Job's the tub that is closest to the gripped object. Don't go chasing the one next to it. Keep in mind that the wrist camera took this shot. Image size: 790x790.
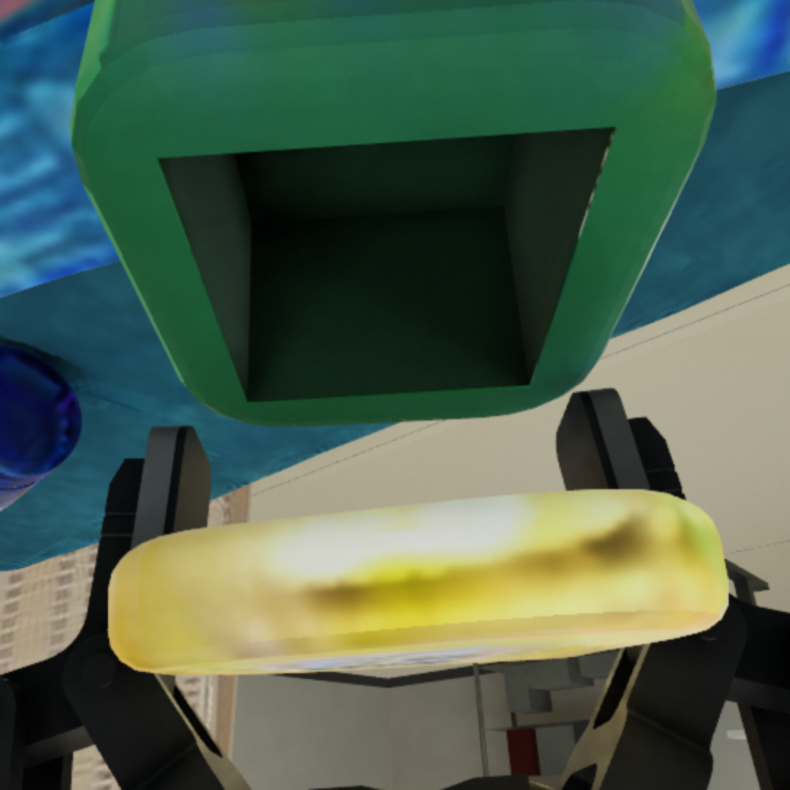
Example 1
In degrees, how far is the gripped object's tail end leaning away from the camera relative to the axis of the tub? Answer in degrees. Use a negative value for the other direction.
7
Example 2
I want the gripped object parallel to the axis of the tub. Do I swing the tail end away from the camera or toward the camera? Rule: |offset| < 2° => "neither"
toward
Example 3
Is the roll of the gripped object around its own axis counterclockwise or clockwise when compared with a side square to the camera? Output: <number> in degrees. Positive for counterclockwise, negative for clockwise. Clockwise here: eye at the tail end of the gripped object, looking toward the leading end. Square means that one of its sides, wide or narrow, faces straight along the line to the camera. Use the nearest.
-2
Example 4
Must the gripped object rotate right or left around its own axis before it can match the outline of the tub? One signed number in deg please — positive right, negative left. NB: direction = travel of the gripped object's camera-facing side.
0
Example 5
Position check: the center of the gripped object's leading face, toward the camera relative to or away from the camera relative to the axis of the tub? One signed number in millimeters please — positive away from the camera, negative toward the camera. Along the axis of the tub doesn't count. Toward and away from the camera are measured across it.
27.4
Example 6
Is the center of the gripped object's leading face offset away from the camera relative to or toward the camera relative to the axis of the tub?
away
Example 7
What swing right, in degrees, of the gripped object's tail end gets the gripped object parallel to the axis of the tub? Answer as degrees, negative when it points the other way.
0
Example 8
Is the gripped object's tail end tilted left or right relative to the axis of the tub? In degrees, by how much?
0°
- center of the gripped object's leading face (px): [398, 559]
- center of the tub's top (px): [389, 308]
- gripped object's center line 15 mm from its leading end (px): [405, 658]
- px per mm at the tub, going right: 7.3
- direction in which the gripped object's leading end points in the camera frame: [-0.05, -0.96, 0.28]
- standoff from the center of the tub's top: 27.9 mm
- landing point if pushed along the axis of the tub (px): [388, 401]
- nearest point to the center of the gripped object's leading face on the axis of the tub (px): [401, 497]
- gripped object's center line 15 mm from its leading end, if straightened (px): [404, 656]
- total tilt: 7°
